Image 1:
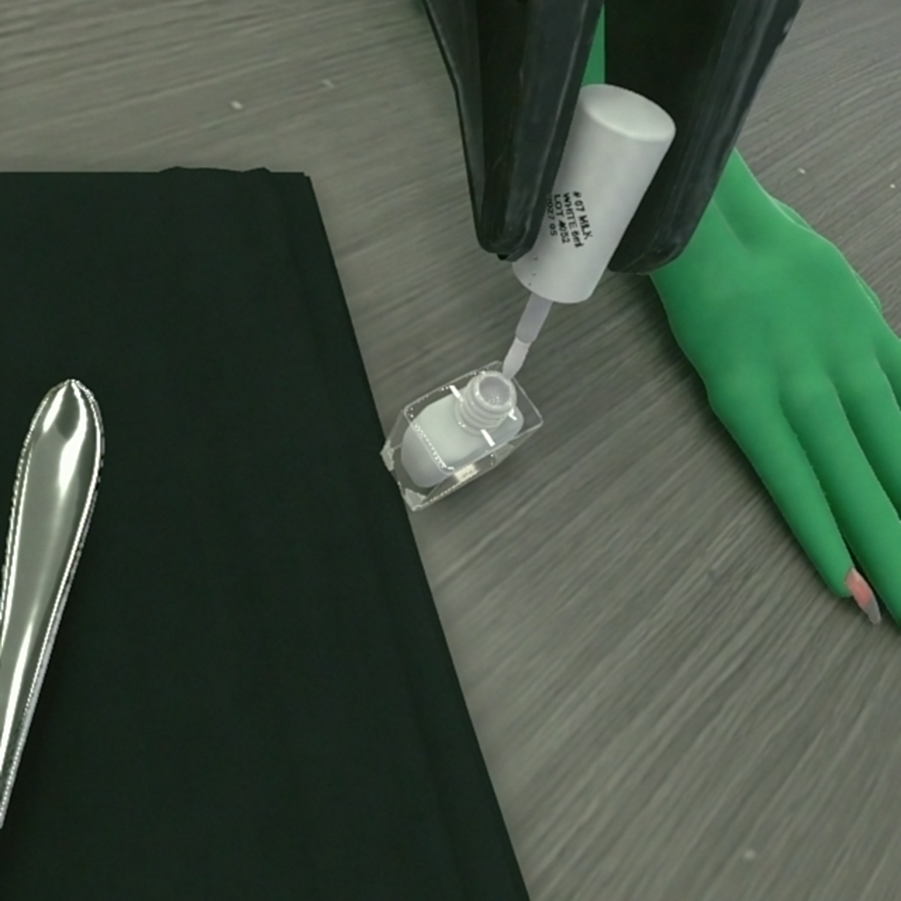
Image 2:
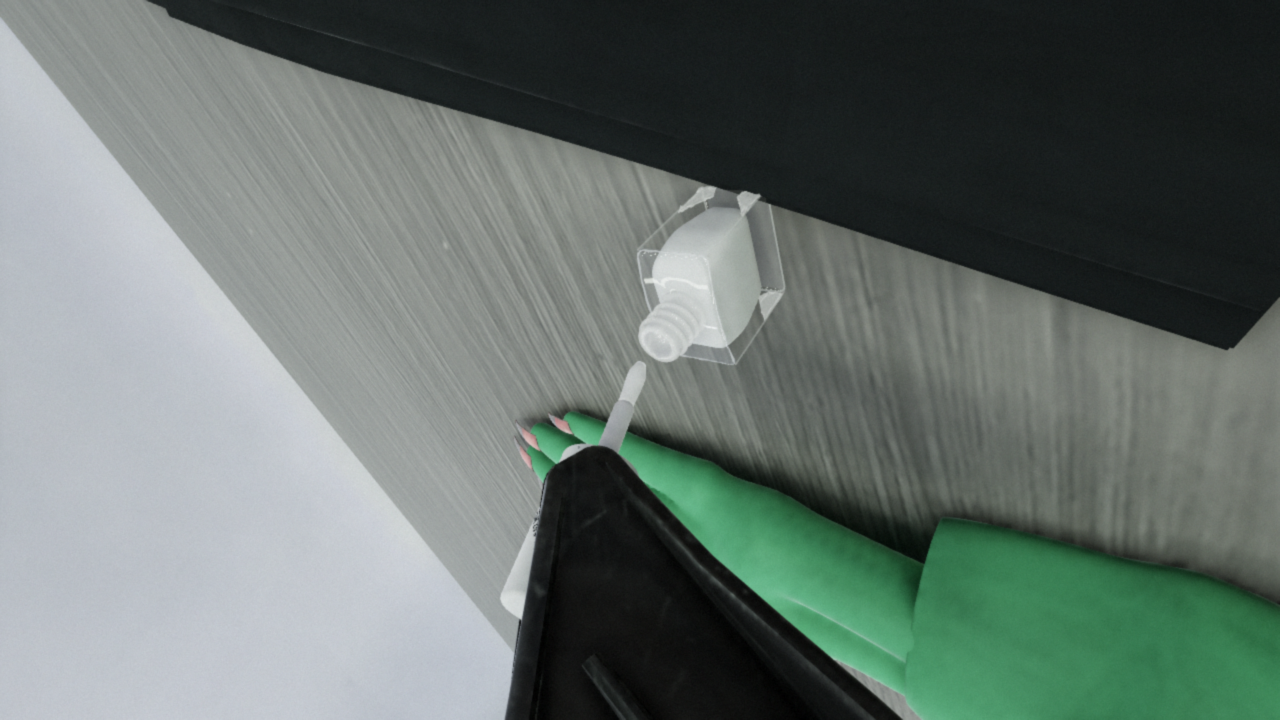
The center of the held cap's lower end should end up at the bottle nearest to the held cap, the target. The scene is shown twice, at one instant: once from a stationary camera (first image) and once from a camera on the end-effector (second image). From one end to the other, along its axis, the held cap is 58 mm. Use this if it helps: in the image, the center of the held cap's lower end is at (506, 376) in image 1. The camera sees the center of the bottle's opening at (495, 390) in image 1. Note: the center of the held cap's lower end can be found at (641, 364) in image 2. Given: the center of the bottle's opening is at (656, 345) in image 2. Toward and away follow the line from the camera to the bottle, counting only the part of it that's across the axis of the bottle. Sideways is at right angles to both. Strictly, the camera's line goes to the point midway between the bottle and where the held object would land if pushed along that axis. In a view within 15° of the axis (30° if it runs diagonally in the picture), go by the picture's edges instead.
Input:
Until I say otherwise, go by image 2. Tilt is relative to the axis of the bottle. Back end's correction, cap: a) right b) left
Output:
b

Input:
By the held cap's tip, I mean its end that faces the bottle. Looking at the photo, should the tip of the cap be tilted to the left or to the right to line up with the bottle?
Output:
To the right.

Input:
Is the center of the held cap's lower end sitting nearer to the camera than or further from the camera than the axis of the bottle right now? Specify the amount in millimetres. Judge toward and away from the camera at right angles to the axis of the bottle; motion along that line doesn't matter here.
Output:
0 mm

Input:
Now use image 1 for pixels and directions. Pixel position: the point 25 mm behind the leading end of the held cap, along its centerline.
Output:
(548, 283)

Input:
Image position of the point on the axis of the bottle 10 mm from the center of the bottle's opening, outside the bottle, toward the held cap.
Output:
(512, 368)

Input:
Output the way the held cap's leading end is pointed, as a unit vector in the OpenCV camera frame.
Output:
[-0.25, 0.60, 0.76]

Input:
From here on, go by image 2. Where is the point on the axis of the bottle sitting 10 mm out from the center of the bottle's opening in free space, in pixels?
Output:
(632, 374)

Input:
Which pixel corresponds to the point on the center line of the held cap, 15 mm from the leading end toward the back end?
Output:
(620, 418)

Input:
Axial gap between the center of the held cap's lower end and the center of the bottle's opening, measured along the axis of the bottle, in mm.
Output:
7 mm

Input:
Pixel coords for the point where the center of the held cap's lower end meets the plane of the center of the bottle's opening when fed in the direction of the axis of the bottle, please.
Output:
(656, 346)

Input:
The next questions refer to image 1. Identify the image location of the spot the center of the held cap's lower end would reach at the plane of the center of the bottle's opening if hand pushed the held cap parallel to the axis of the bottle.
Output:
(496, 390)

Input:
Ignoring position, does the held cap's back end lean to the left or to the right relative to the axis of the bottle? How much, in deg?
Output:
left, 10°

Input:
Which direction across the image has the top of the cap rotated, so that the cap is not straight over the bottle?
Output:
Left
